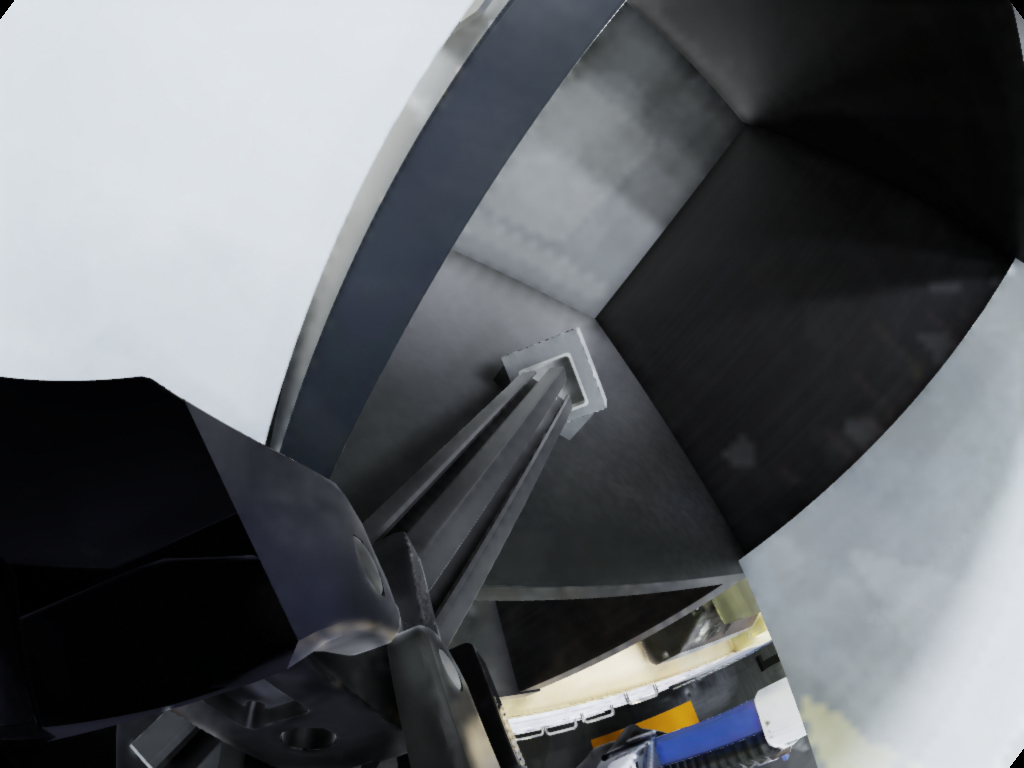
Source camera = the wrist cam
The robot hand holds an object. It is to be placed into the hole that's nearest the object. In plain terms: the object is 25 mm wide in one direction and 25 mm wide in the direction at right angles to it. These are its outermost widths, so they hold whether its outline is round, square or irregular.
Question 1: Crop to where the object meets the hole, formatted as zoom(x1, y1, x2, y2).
zoom(500, 330, 650, 480)
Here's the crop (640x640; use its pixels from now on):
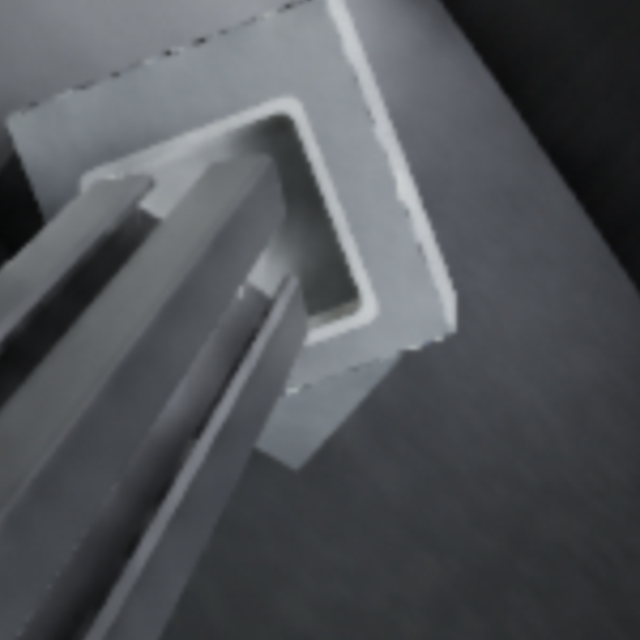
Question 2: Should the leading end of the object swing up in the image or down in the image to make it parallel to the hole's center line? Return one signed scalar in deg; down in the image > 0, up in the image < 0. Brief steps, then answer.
Leading end at [198, 261]
50 mm back along its center line: [95, 402]
If it were straight, that would be at [128, 335]
The difference has a component of 69.5 px down in the image
At about 9.53 px/mm, that's 69.5 / 9.53 = 7.3 mm
Its rear end leans asin(7.3 / 50) = 8° that way, so its leading end points up in the image
=> 8
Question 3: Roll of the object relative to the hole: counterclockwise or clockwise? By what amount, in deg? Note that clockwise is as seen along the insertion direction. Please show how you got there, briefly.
Across its leading end, its midline runs from [178, 167] to [218, 352]
Matched to the hole, that would run from [161, 171] to [235, 348]
So it's rolled about 11° clockwise
=> clockwise, 11°
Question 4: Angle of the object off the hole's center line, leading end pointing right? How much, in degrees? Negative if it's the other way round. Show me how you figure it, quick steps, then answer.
Leading end at [198, 261]
50 mm back along its center line: [95, 402]
If it were straight, that would be at [128, 335]
The difference has a component of 34.6 px left
At about 9.59 px/mm, that's 34.6 / 9.59 = 3.6 mm
Its rear end leans asin(3.6 / 50) = 4° that way, so its leading end points right
=> 4
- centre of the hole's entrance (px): [227, 246]
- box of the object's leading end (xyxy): [86, 152, 311, 363]
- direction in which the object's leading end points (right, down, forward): [0.29, -0.28, 0.92]
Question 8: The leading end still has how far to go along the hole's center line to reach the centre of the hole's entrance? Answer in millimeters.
Hard to tell when looking along the axis: about 0 to 23 mm. A side view would settle it.
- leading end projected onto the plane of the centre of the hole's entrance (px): [214, 244]
